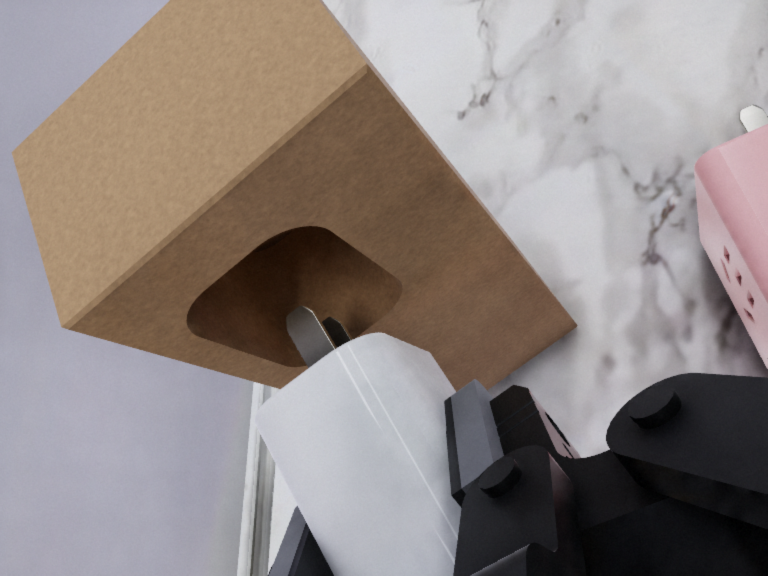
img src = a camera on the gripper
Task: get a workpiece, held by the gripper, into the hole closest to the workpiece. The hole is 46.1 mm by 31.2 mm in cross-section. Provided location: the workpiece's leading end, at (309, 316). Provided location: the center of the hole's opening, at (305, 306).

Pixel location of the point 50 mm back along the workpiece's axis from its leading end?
(450, 551)
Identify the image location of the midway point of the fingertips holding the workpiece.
(419, 499)
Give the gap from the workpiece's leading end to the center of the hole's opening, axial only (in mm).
1.2 mm
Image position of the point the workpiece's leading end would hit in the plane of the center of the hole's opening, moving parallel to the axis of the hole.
(307, 311)
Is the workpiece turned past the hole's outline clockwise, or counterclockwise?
clockwise
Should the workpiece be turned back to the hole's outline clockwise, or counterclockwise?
counterclockwise
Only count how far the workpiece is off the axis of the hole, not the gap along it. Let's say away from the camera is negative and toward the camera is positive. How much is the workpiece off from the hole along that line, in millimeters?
-2.1 mm
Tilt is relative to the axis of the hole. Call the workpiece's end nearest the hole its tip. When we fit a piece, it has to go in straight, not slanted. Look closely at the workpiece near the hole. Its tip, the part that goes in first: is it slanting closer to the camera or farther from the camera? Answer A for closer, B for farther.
A
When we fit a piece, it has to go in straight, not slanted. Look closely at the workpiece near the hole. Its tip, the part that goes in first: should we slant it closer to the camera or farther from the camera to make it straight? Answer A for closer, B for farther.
B
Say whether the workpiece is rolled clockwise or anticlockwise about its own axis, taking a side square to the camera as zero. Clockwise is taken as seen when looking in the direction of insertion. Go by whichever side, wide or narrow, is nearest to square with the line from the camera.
Anticlockwise
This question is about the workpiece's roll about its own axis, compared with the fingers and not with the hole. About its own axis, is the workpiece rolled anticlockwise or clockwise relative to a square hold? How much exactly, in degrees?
0°
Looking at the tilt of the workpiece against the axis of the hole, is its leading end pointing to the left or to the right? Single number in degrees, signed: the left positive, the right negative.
3
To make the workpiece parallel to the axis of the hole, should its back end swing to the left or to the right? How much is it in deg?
Left, 3°
